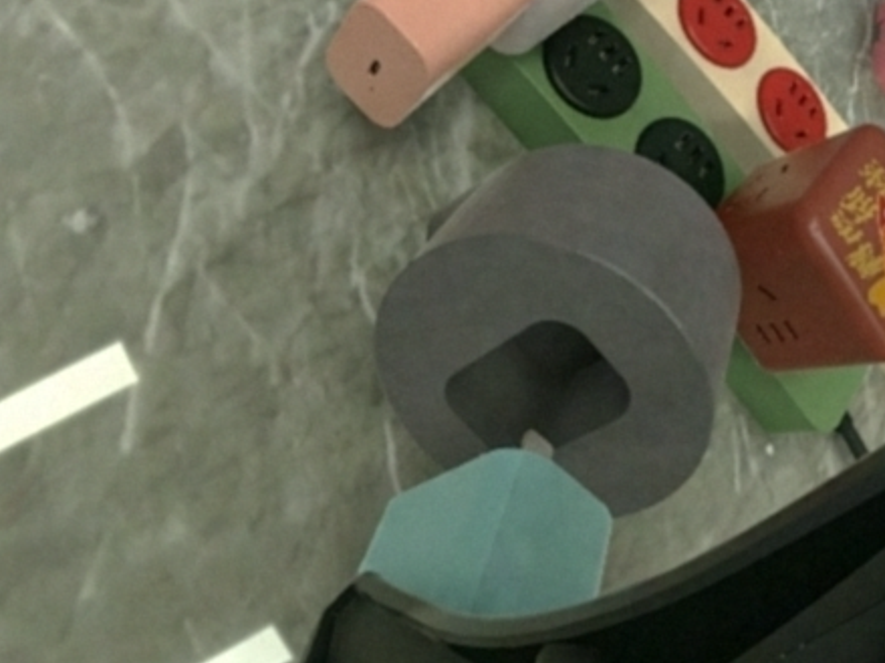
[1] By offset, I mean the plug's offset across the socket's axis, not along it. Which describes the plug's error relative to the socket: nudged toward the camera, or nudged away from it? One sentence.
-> It's nudged toward the camera.
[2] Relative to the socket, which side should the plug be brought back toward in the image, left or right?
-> Left
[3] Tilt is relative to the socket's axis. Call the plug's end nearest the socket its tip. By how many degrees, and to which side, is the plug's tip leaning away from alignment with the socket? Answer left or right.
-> 7 degrees, left
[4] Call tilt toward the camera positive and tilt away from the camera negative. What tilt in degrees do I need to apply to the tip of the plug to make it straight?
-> -4°
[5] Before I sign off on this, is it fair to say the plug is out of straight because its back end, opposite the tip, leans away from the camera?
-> Yes
